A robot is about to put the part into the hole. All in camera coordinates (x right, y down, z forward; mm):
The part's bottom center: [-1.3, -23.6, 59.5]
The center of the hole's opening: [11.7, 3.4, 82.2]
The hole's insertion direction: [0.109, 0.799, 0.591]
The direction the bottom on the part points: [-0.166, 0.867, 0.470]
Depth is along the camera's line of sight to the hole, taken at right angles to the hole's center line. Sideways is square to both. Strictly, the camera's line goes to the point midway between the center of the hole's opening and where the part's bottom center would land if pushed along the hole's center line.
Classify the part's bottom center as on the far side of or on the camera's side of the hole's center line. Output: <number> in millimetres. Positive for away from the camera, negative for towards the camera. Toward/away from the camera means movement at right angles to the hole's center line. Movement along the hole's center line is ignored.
-2

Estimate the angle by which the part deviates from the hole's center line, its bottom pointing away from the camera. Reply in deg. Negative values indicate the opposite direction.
-9

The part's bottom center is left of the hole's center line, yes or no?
Yes

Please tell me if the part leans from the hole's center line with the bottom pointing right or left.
Left
